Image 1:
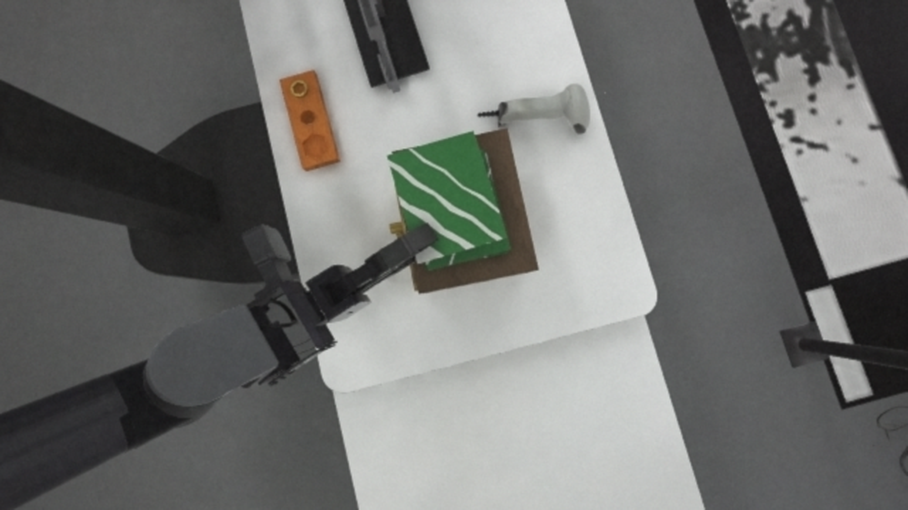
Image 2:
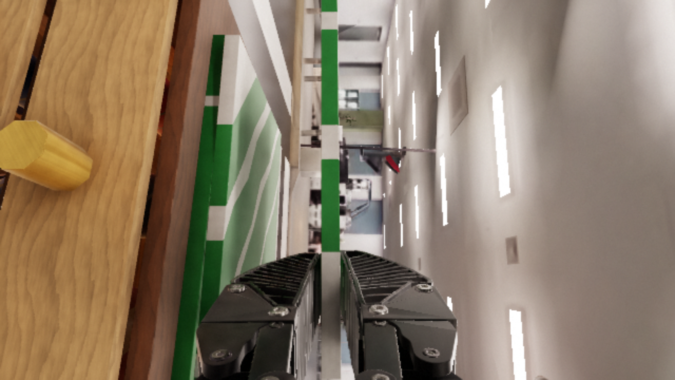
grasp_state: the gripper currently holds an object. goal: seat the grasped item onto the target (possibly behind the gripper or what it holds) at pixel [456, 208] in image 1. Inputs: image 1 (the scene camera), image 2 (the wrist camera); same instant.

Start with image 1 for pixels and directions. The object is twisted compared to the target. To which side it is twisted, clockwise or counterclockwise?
Counterclockwise

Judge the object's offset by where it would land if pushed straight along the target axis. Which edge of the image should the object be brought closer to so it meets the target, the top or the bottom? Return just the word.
bottom

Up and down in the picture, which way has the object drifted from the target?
Up

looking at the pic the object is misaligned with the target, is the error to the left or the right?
to the left

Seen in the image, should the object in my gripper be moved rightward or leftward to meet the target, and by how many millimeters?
Rightward, 13 mm

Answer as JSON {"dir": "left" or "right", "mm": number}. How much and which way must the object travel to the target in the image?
{"dir": "right", "mm": 13}
